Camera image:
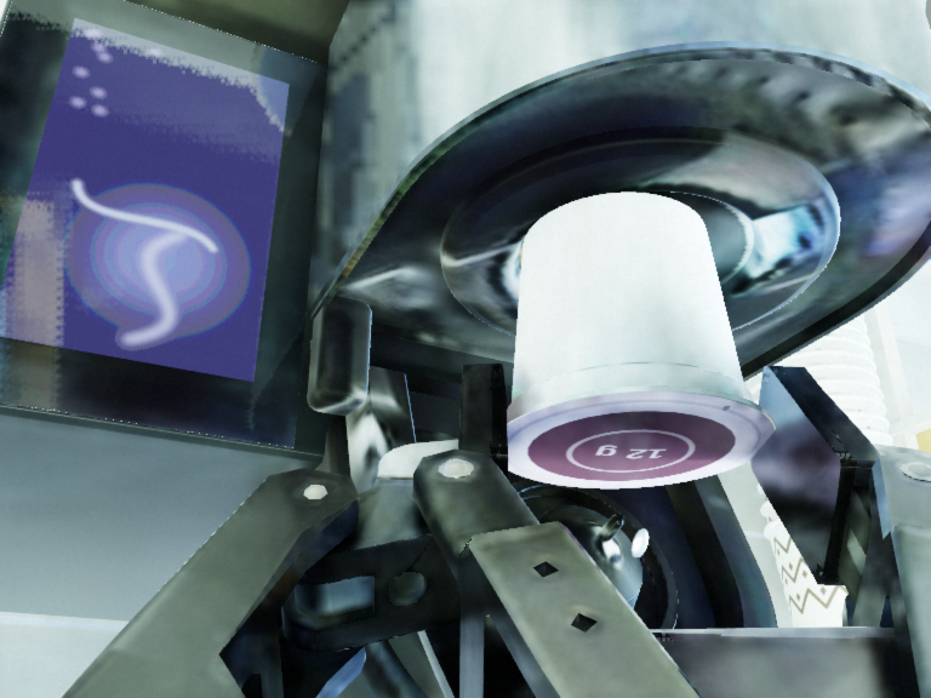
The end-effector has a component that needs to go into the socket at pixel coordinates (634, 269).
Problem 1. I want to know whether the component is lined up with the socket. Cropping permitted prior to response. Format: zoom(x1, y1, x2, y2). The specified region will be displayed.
zoom(330, 0, 850, 520)
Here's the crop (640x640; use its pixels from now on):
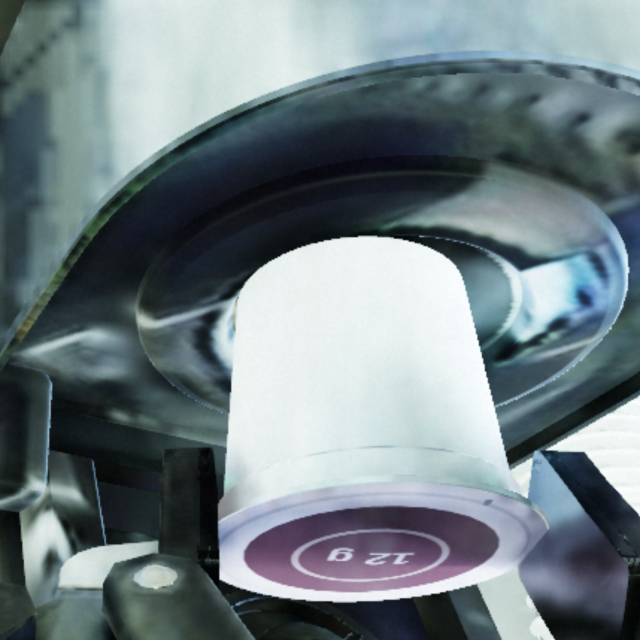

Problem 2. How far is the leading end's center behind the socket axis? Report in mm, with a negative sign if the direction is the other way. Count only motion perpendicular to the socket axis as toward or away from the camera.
-16

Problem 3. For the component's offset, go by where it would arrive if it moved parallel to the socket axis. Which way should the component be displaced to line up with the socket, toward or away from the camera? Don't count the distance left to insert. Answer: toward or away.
away

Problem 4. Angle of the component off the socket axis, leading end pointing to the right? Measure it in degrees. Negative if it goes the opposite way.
0
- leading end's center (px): (348, 298)
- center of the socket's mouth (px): (375, 331)
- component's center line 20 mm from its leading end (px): (357, 406)
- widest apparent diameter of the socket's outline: 315 px
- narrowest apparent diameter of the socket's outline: 161 px
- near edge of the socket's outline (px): (368, 240)
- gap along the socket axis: 3 mm
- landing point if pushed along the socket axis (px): (347, 284)
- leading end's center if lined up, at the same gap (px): (376, 344)
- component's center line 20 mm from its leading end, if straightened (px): (358, 405)
